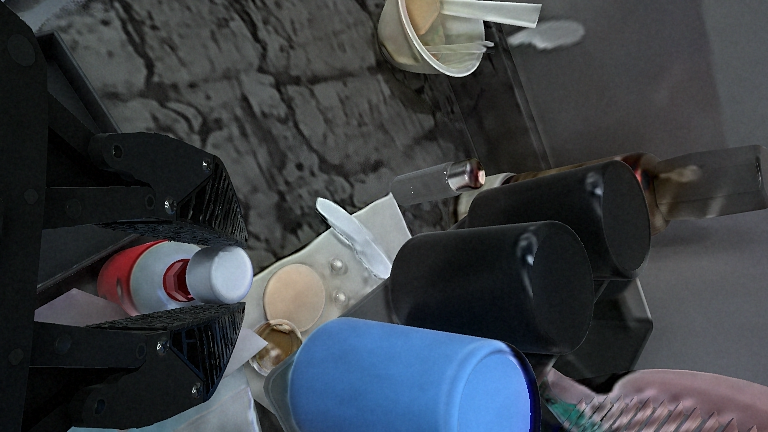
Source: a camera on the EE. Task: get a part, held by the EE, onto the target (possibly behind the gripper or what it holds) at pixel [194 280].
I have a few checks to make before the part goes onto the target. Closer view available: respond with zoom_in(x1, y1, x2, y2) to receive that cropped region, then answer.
zoom_in(140, 200, 260, 320)
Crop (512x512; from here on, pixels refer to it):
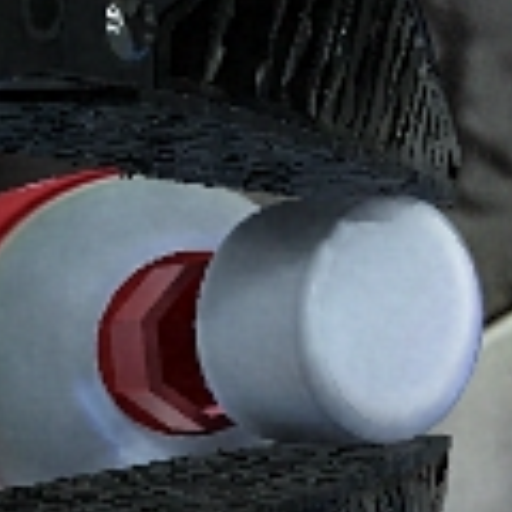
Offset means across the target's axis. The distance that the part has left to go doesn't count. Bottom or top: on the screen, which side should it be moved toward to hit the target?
bottom
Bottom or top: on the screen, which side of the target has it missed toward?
top
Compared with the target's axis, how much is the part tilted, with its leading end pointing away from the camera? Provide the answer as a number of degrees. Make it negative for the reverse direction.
-24
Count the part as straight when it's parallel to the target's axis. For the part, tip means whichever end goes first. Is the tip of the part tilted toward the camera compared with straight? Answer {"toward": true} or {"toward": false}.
{"toward": true}
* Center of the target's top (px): [231, 341]
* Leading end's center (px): [287, 320]
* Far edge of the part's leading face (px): [376, 315]
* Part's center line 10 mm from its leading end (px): [366, 318]
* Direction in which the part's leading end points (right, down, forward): [-0.90, 0.07, 0.43]
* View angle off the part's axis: 43°
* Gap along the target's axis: 15.8 mm
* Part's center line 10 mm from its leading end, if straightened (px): [326, 318]
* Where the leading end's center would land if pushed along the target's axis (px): [231, 324]
